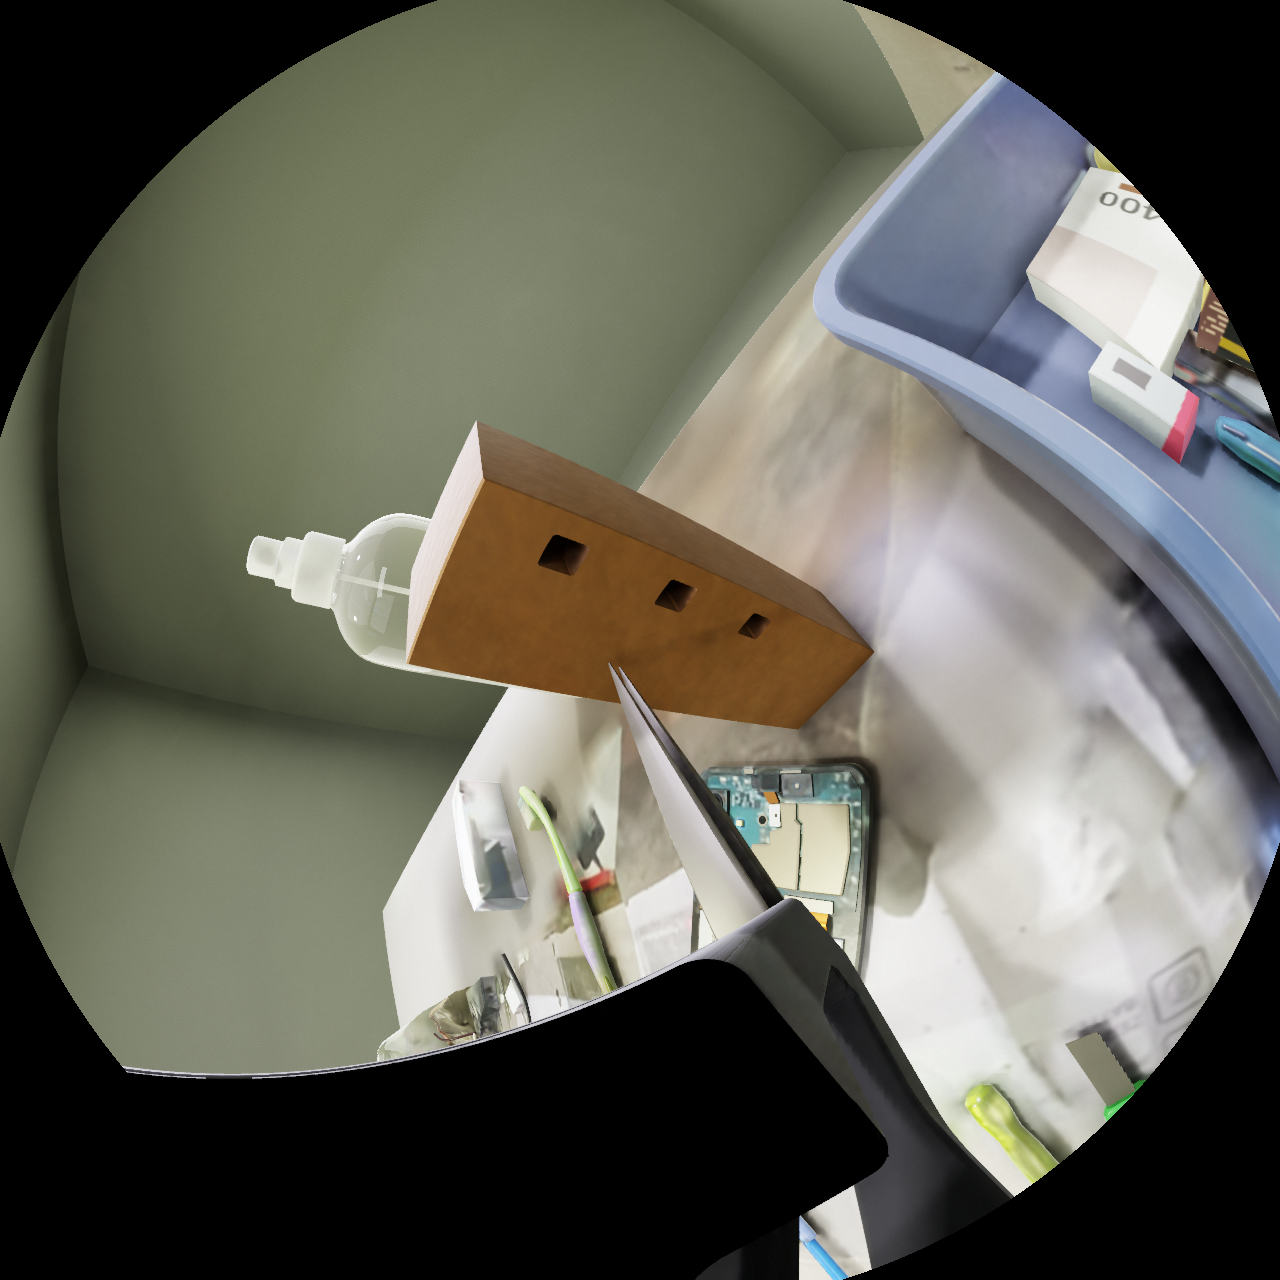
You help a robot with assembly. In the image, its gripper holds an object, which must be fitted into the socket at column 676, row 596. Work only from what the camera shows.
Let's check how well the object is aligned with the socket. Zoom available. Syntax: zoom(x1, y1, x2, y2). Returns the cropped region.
zoom(420, 500, 730, 810)
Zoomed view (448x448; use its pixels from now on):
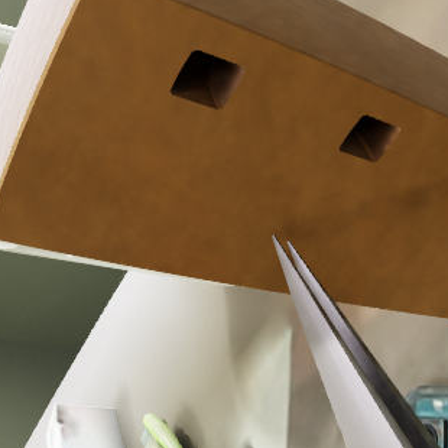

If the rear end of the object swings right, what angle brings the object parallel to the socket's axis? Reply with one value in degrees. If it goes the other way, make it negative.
-3

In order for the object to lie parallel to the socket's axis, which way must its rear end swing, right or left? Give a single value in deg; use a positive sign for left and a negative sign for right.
3

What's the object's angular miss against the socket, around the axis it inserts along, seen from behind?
10 degrees clockwise

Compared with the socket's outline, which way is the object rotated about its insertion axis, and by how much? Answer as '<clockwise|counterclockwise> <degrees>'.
clockwise 10

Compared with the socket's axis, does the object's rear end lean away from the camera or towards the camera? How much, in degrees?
towards, 1 deg

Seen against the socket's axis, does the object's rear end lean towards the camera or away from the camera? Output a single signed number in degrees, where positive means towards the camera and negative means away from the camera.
1

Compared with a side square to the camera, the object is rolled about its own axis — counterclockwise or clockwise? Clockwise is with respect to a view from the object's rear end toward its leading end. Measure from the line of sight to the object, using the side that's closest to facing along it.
counterclockwise

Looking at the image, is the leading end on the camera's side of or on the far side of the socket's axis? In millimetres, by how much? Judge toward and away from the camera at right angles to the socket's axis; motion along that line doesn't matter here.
far side, 9 mm

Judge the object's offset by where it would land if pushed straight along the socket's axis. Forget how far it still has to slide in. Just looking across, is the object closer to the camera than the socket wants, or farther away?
farther away
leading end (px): (281, 239)
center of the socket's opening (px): (370, 139)
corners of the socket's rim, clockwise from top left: (363, 113), (402, 129), (376, 163), (336, 149)
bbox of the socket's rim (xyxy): [336, 113, 402, 163]
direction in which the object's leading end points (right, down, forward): [-0.38, -0.63, 0.68]
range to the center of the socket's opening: 8.8 cm
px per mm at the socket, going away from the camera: 5.4

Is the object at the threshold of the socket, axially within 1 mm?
yes
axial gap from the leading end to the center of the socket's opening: 0 mm
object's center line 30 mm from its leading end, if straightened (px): (359, 420)
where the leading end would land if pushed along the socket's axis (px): (280, 237)
